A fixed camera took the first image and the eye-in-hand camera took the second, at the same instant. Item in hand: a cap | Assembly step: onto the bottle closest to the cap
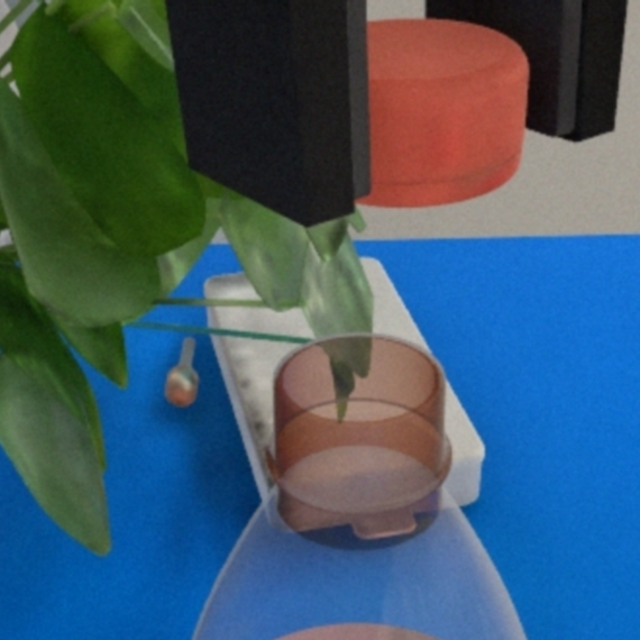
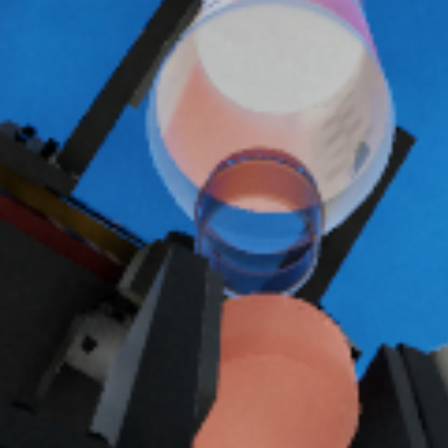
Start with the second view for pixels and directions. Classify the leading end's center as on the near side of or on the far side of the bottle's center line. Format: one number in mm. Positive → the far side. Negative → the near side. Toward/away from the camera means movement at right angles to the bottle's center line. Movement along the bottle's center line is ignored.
4.6
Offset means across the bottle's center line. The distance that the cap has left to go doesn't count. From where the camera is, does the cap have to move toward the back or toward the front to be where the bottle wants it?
front
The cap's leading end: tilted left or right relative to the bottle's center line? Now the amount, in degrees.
left, 1.5 deg
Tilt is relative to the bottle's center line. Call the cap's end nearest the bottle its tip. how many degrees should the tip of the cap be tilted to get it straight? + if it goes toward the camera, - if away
+1.9°
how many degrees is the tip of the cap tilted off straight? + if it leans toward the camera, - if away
-1.9°
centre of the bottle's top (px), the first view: (358, 377)
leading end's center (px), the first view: (405, 163)
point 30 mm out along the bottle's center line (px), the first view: (360, 187)
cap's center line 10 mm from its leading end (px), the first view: (406, 87)
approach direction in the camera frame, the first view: [0.03, 0.79, 0.61]
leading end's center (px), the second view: (266, 365)
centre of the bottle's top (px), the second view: (256, 248)
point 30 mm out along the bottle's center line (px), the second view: (248, 331)
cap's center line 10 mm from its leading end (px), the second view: (265, 401)
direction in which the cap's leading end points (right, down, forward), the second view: [0.05, -0.39, 0.92]
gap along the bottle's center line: 33.1 mm
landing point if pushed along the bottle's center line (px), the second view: (272, 269)
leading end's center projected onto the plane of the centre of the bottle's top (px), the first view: (398, 375)
